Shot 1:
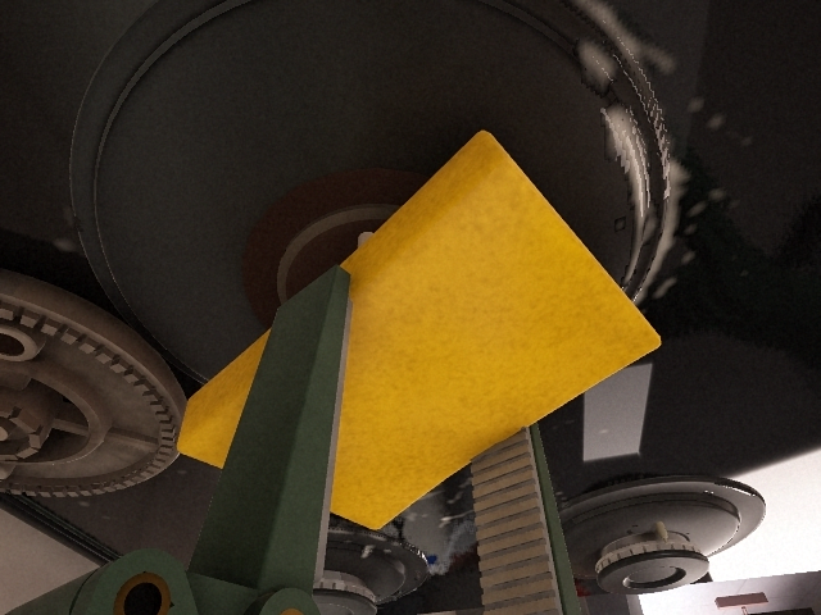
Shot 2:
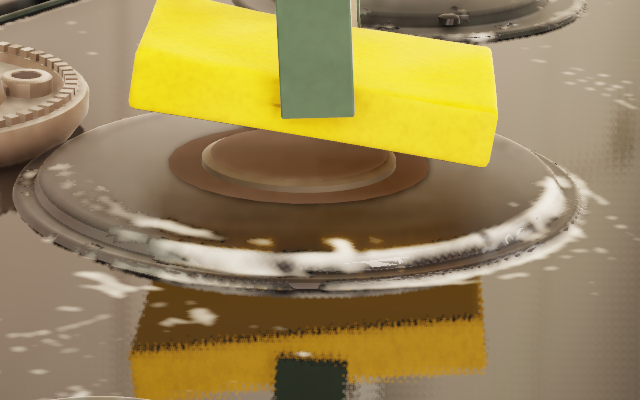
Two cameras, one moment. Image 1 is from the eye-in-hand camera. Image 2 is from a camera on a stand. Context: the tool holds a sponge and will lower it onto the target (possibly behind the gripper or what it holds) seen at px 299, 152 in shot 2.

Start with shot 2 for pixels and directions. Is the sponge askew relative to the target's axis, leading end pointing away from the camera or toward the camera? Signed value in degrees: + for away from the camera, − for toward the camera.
1
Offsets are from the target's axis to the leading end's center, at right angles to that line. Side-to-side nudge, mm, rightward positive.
-4 mm
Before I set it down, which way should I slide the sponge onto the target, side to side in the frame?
Left
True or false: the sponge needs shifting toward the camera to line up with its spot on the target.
False
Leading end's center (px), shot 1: [412, 350]
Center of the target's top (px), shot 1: [378, 296]
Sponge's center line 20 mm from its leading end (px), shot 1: [423, 397]
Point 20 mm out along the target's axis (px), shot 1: [377, 339]
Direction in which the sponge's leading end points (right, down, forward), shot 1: [-0.15, -0.61, 0.78]
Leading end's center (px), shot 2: [312, 104]
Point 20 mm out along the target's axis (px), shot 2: [300, 96]
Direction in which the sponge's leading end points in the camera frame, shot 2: [-0.16, 0.93, 0.32]
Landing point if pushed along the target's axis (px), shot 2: [311, 162]
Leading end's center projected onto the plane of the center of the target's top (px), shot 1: [409, 305]
